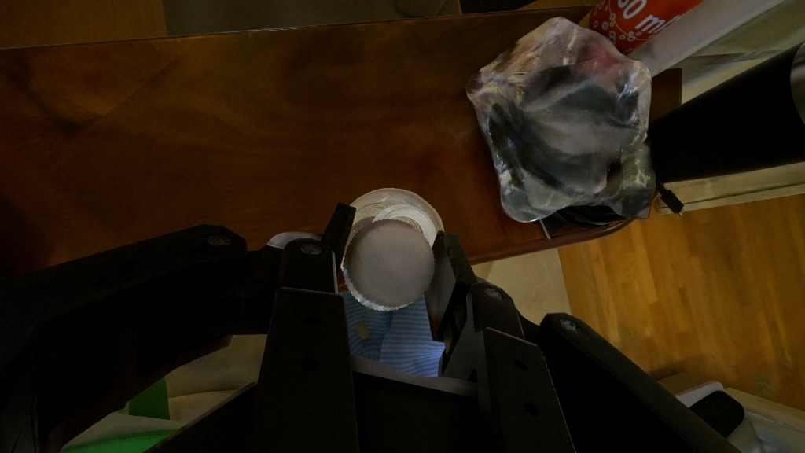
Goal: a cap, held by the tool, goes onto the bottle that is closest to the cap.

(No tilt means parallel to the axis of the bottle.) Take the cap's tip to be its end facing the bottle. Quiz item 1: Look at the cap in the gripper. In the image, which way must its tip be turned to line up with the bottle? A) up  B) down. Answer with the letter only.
A

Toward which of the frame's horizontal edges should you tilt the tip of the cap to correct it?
Toward the top edge

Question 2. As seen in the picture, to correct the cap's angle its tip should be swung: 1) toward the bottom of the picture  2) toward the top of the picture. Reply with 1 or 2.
2

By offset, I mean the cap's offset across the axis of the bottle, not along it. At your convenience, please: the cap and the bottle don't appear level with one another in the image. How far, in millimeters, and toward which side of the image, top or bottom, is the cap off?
Toward the bottom, 13 mm

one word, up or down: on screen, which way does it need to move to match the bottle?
up

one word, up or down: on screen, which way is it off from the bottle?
down

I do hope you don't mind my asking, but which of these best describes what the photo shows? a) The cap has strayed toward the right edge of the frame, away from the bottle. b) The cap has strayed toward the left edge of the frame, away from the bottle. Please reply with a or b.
b

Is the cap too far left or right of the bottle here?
left

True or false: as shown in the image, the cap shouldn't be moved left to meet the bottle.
True
